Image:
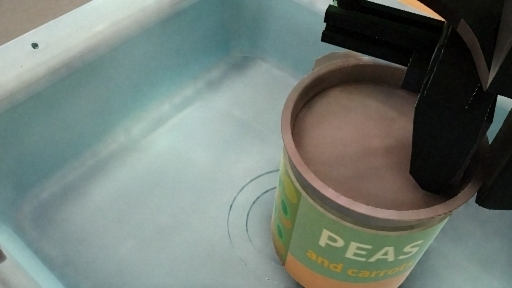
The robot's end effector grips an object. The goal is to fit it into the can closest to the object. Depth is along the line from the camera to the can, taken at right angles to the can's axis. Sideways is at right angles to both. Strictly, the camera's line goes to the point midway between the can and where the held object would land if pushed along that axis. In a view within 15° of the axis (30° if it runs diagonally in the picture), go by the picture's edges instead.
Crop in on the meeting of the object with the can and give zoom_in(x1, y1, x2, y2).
zoom_in(210, 8, 490, 288)
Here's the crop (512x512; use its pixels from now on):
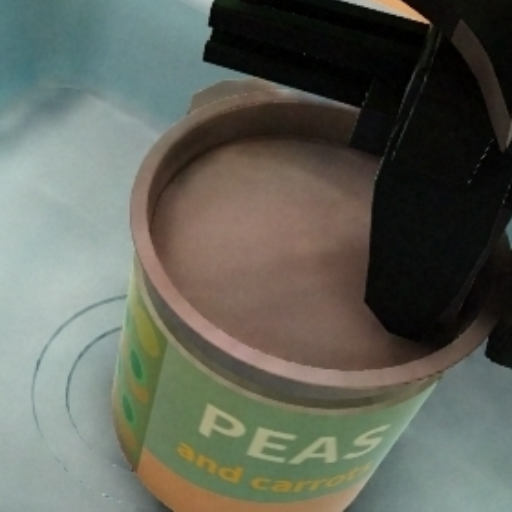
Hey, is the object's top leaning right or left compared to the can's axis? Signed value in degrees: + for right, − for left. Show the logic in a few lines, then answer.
Lower end at (304, 255)
10 mm back along its center line: (317, 221)
If it were straight, that would be at (319, 219)
The difference has a component of 0.7 px left
At about 5.83 px/mm, that's 0.7 / 5.83 = 0.1 mm
Its top leans asin(0.1 / 10) = 1° that way, so its lower end points right
Final answer: -1
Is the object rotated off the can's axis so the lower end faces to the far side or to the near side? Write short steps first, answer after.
Lower end at (304, 255)
10 mm back along its center line: (317, 221)
If it were straight, that would be at (319, 219)
The difference has a component of 2.3 px to the near side
At about 4.01 px/mm, that's 2.3 / 4.01 = 0.6 mm
Its top leans asin(0.6 / 10) = 3° that way, so its lower end points to the far side
Final answer: Far side
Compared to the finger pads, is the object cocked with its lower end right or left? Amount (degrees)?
1° left
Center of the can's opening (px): (299, 268)
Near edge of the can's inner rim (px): (249, 392)
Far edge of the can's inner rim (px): (339, 168)
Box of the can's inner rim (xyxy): [140, 157, 460, 408]
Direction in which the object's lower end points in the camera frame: [-0.02, 0.61, 0.80]
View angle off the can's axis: 42°
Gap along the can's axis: 4.8 mm
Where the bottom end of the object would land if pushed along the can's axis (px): (298, 271)
